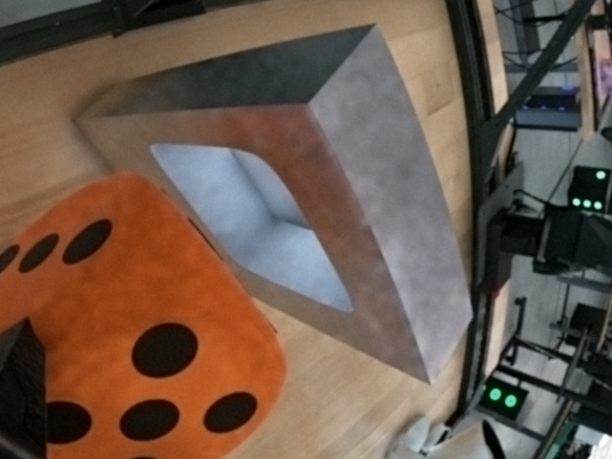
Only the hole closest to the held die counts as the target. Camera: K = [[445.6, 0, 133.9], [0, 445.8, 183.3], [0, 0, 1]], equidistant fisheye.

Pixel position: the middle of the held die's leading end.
[219, 259]
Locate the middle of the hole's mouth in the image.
[246, 225]
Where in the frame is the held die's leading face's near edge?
[219, 253]
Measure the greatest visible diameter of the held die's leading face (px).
211 px
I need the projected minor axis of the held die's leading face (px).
7 px
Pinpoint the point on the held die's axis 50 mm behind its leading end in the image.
[101, 349]
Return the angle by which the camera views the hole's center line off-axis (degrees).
71 deg
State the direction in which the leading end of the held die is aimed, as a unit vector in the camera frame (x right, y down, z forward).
[0.78, -0.62, -0.01]
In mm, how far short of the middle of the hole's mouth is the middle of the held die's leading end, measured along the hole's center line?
24.1 mm
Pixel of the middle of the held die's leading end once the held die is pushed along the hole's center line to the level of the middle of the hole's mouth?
[264, 208]
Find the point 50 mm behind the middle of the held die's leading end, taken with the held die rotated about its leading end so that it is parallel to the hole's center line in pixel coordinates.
[111, 370]
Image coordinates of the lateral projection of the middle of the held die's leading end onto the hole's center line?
[206, 269]
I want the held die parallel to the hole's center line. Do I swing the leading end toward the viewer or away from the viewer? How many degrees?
Away, 11 deg
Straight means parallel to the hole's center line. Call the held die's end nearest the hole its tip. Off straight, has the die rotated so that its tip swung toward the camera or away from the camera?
Toward the camera
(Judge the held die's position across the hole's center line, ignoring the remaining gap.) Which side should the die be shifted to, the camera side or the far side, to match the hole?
The far side, 26.1 mm.
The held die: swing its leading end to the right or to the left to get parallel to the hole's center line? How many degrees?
Left, 9 deg
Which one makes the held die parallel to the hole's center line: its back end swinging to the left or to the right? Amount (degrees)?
Right, 9 deg
